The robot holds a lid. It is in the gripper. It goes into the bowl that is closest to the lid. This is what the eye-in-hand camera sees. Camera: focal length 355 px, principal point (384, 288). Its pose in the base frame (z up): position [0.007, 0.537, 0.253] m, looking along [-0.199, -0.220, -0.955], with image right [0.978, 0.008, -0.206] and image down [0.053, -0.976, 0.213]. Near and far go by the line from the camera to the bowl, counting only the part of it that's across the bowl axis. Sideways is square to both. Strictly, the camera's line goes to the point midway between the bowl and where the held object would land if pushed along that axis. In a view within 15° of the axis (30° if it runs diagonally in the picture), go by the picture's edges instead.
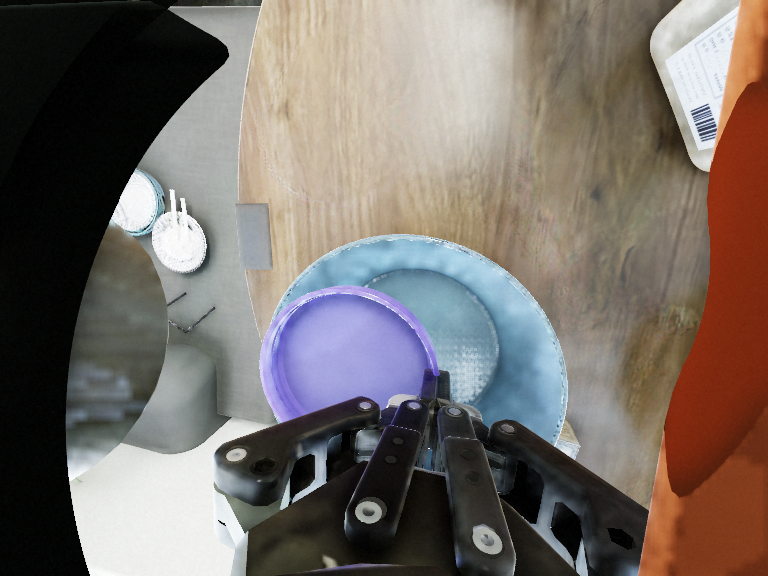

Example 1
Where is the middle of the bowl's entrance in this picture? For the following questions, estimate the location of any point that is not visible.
(401, 388)

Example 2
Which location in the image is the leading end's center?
(353, 367)

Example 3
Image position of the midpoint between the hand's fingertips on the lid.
(435, 386)

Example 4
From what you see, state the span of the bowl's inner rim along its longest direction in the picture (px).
301 px

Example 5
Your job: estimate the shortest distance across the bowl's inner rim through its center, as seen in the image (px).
267 px

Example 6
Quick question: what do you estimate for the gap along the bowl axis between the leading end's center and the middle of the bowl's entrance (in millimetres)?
11.6 mm

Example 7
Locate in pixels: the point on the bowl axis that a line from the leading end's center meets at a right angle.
(398, 399)

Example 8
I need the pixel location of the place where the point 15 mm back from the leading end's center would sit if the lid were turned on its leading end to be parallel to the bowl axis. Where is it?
(345, 379)

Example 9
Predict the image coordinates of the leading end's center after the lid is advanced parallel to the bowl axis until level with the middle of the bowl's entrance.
(359, 358)

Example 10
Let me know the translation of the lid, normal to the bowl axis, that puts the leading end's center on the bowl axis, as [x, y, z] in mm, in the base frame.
[25.0, -16.2, 0.0]

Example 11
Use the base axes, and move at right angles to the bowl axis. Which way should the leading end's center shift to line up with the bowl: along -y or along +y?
-y

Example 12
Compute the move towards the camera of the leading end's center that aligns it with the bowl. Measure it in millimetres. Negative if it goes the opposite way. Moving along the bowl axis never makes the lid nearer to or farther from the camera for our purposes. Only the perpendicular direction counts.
-4.9

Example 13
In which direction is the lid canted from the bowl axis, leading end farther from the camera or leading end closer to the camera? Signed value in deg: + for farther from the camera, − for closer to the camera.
0.1

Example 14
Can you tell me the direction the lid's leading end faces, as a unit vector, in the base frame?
[0.00, 0.00, -1.00]
